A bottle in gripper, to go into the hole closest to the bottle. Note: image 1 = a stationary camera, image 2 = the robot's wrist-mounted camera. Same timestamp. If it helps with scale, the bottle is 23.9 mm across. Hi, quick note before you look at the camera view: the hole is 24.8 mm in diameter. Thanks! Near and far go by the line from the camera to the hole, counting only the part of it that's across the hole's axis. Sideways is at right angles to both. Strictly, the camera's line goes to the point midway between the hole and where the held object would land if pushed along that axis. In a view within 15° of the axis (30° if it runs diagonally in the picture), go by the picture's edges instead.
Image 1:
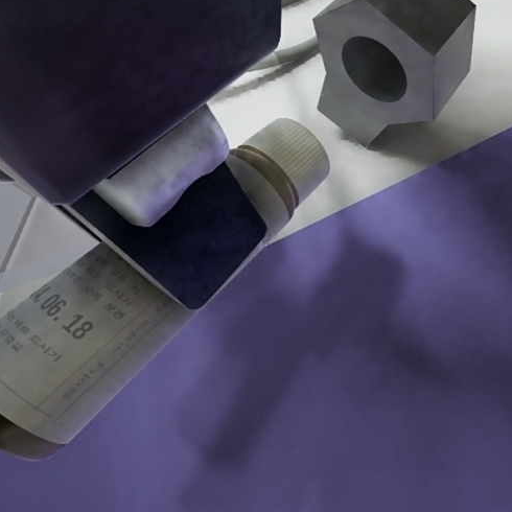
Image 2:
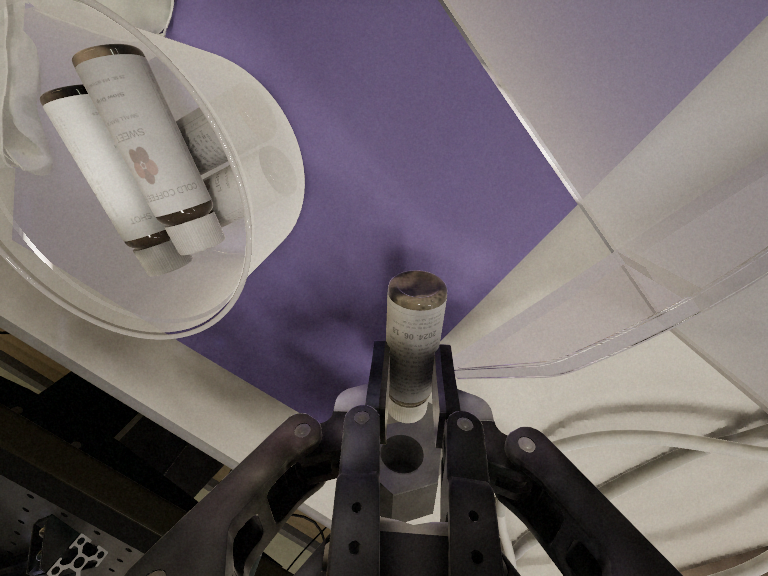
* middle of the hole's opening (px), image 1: (373, 71)
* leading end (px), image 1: (301, 148)
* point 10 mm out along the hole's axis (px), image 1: (356, 89)
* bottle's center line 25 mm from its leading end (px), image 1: (232, 208)
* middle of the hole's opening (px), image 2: (402, 453)
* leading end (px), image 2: (406, 406)
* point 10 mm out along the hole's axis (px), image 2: (402, 441)
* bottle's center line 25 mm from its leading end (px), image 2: (409, 374)
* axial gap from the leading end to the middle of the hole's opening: 36.9 mm
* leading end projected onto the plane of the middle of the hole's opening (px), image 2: (402, 452)
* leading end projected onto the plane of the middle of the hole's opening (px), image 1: (373, 72)
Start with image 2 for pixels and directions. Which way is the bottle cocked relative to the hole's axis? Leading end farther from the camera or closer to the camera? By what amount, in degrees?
7 degrees farther
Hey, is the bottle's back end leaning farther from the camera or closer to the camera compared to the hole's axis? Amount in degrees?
7 degrees closer
